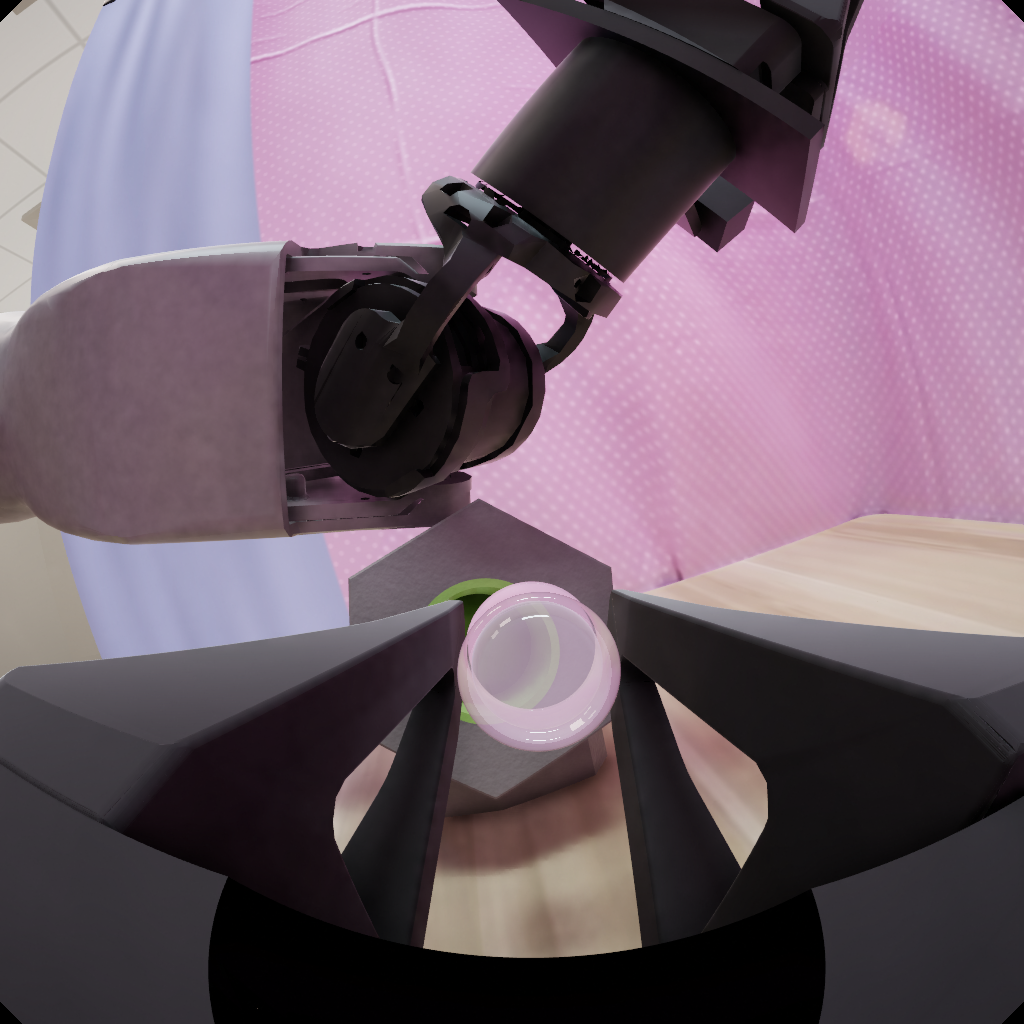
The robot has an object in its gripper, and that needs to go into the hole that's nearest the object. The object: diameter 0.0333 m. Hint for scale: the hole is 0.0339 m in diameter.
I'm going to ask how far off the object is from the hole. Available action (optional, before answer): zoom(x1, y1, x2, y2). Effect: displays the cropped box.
zoom(380, 470, 720, 810)
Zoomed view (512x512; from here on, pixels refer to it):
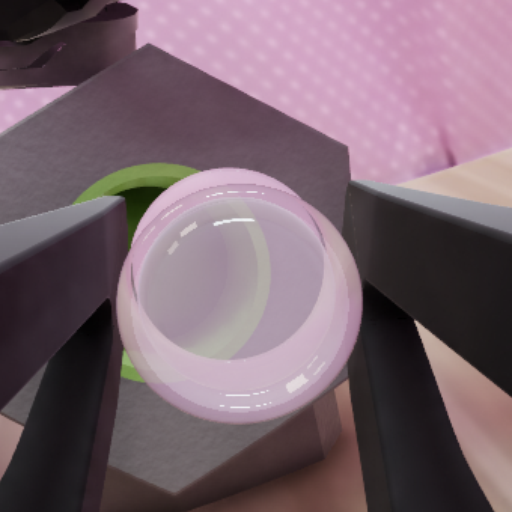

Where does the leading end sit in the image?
(228,266)

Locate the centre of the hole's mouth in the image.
(160,274)

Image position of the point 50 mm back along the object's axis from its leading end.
(236,303)

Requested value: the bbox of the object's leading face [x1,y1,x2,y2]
[129, 168, 327, 362]

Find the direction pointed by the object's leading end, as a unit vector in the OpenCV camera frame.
[0.02, 0.20, 0.98]

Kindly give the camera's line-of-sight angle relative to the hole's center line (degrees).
5°

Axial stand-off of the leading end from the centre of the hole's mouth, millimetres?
Can't tell exactly when looking along the axis: probably 0 to 9 mm. A side view would settle it.

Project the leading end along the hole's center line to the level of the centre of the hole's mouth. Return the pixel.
(225,265)

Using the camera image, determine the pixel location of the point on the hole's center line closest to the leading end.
(161,275)

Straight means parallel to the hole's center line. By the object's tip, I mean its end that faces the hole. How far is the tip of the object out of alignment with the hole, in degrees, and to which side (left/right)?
8 degrees, right

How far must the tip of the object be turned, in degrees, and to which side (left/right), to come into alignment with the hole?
8 degrees, left

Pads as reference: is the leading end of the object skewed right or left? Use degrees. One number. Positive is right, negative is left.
0

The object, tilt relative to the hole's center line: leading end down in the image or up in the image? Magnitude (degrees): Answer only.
up, 1°

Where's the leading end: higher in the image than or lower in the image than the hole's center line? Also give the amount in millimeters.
higher, 1.5 mm

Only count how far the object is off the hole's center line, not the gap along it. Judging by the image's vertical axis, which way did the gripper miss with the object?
Up
